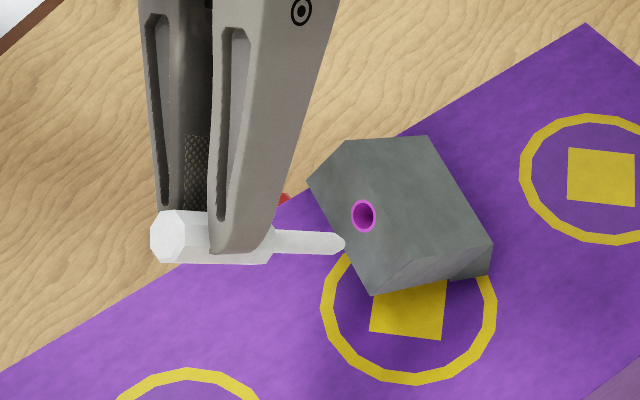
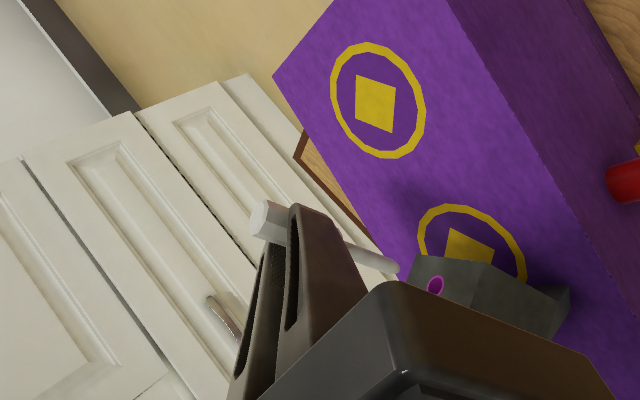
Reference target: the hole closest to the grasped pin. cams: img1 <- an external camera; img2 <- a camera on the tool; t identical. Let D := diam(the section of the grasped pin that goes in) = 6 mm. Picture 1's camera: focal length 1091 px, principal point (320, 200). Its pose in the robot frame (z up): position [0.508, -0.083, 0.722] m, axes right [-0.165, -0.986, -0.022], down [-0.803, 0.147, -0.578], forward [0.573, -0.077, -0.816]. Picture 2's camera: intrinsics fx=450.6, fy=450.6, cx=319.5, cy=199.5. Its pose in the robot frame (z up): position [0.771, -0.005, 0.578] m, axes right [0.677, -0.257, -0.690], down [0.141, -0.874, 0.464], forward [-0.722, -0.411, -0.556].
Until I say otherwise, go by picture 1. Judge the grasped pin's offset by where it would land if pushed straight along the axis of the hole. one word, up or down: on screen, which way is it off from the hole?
down
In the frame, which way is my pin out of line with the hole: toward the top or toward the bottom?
bottom
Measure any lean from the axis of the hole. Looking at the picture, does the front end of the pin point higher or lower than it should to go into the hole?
lower
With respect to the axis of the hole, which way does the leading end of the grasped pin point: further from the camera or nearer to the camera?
further
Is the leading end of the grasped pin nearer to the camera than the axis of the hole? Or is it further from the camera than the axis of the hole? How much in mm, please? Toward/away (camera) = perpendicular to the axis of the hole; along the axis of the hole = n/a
nearer, 2.7 mm
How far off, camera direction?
2.7 mm too close to the camera.
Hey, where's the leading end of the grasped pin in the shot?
(341, 244)
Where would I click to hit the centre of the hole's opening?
(363, 216)
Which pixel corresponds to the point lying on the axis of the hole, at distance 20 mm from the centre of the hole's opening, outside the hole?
(315, 222)
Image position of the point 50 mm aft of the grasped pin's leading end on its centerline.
(205, 238)
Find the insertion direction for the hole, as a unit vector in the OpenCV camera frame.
[0.68, -0.08, 0.73]
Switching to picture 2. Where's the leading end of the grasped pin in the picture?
(397, 269)
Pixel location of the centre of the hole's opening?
(435, 286)
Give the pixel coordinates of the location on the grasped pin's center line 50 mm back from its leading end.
(289, 228)
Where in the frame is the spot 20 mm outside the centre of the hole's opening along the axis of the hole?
(395, 266)
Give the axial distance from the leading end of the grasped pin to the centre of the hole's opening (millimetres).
13.8 mm
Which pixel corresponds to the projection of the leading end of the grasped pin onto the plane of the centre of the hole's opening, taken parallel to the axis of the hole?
(424, 282)
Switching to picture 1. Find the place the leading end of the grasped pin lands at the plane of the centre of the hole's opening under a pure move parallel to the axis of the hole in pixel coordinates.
(374, 238)
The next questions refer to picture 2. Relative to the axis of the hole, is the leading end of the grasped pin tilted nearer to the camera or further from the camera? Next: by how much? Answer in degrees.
further, 7°
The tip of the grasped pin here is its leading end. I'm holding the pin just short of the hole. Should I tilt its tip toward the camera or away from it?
Toward the camera.
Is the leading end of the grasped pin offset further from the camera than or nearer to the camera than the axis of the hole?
further
